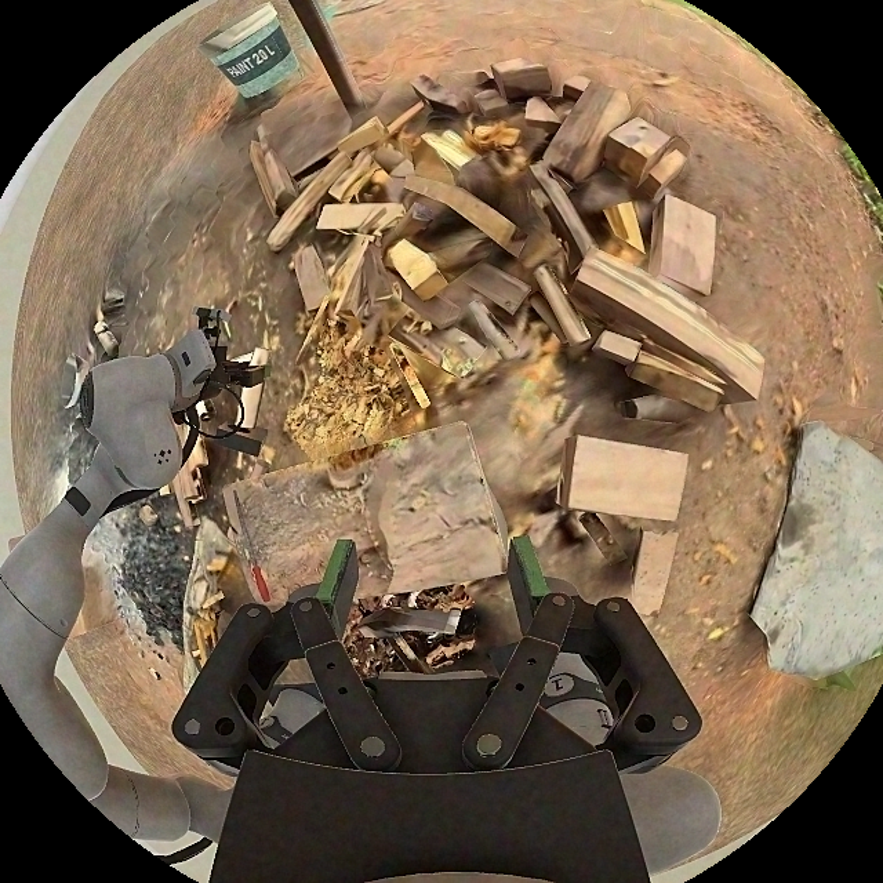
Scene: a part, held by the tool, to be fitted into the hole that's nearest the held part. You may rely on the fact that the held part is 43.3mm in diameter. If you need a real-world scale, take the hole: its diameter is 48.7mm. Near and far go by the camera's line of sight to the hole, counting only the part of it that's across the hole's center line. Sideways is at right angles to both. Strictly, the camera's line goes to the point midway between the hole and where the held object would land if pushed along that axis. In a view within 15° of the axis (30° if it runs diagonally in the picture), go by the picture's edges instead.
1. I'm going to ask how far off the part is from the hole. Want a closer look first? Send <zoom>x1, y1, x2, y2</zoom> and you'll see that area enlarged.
<zoom>170, 330, 310, 470</zoom>
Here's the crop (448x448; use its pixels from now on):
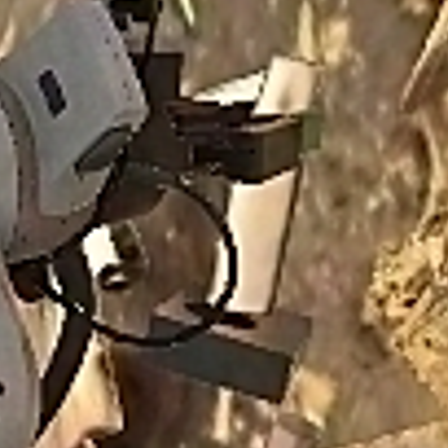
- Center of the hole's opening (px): x=221, y=315
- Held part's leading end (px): x=239, y=307
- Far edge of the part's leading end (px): x=241, y=302
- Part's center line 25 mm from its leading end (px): x=247, y=266
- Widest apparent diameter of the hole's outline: 77 px
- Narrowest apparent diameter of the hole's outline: 18 px
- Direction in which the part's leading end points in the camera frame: [-0.24, 0.97, 0.05]
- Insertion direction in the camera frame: [-0.34, 0.94, 0.08]

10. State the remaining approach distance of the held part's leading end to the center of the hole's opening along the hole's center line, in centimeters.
Unclear from this far: roughly 0.00 to 4.10 cm. A closer look would help.
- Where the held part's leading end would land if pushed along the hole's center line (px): x=235, y=323

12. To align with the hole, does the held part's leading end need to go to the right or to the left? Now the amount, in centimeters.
Hard to tell from this view: probably between 1.20 cm left and 0.00 cm. A closer look or another angle would help.

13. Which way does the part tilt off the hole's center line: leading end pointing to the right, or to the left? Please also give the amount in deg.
4 degrees right

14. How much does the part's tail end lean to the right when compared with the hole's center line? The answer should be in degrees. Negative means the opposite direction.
-4
